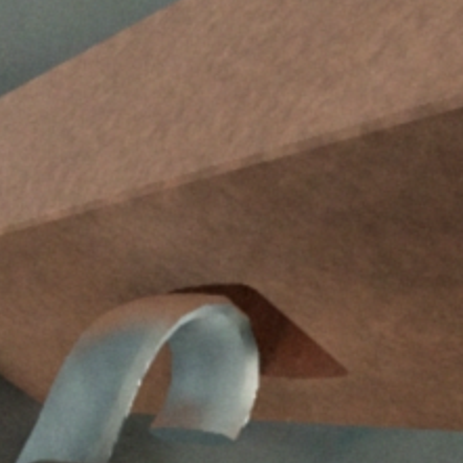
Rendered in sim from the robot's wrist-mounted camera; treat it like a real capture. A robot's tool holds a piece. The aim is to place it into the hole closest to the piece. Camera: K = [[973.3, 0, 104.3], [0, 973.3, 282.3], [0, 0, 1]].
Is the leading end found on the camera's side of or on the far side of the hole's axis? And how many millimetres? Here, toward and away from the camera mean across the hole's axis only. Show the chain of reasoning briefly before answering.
Leading end at [200, 306], hole at [253, 333]
Gap along the axis ≈ 2.1 mm
Pushed straight in, it lands at [210, 285]
Its miss has a component of 24.1 px towards the camera
Scale that way ≈ 4.6 px/mm
Offset = 24.1 / 4.6 = 5.2 mm
Answer: camera's side, 5.2 mm

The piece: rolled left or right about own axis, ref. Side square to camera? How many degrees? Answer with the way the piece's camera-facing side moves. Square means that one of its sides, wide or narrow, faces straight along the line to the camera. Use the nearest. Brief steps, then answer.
Across its leading end, its midline runs from [171, 280] to [227, 330]
Square to the camera, that would run from [160, 286] to [240, 325]
So it's rolled about 35° right
Answer: right, 35°

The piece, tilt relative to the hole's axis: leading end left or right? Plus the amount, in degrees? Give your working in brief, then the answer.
Leading end at [200, 306]
10 mm back along its center line: [150, 408]
If it were straight, that would be at [148, 408]
The difference has a component of 2.0 px right
At about 12.55 px/mm, that's 2.0 / 12.55 = 0.2 mm
Its rear end leans asin(0.2 / 10) = 1° that way, so its leading end points left
Answer: left, 1°

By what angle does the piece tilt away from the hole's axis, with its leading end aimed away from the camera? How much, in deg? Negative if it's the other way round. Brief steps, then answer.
Leading end at [200, 306]
10 mm back along its center line: [150, 408]
If it were straight, that would be at [148, 408]
The difference has a component of 0.8 px towards the camera
At about 3.53 px/mm, that's 0.8 / 3.53 = 0.2 mm
Its rear end leans asin(0.2 / 10) = 1° that way, so its leading end points away from the camera
Answer: 1
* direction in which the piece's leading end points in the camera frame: [0.44, -0.81, 0.39]
